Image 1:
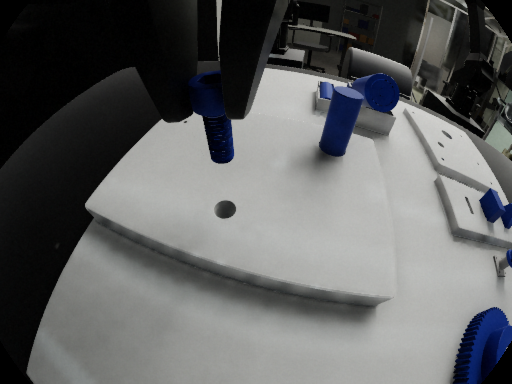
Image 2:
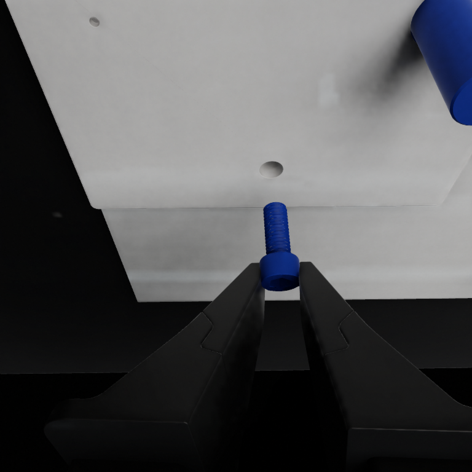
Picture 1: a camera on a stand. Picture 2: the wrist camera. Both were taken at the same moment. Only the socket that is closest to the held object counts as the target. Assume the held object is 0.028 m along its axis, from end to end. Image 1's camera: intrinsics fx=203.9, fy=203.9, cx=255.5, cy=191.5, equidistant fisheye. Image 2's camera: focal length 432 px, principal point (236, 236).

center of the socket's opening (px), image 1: (224, 209)
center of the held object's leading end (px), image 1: (222, 156)
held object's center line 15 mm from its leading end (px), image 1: (217, 120)
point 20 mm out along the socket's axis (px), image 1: (219, 174)
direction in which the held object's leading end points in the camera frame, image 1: [-0.01, 0.58, 0.82]
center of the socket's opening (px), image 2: (271, 170)
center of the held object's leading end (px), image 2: (274, 208)
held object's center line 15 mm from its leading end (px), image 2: (278, 246)
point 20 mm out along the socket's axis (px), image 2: (274, 210)
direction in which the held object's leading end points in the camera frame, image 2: [-0.02, -0.85, 0.52]
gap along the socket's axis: 24 mm
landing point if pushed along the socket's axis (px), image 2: (270, 160)
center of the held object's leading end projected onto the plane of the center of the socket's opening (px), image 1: (228, 199)
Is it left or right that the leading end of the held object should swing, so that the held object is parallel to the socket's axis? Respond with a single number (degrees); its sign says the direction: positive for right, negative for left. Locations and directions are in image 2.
0
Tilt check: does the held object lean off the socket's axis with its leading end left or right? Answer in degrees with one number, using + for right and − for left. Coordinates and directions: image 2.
0
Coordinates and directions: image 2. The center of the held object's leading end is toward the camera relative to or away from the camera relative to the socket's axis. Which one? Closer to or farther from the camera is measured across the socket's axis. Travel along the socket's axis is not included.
toward
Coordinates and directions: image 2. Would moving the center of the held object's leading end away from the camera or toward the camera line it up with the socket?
away
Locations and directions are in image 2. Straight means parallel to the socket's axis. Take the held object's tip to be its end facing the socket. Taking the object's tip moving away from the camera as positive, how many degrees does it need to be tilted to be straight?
4°
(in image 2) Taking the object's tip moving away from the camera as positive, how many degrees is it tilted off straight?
-4°
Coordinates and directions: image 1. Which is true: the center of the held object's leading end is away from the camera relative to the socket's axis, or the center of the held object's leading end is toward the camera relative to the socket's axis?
away
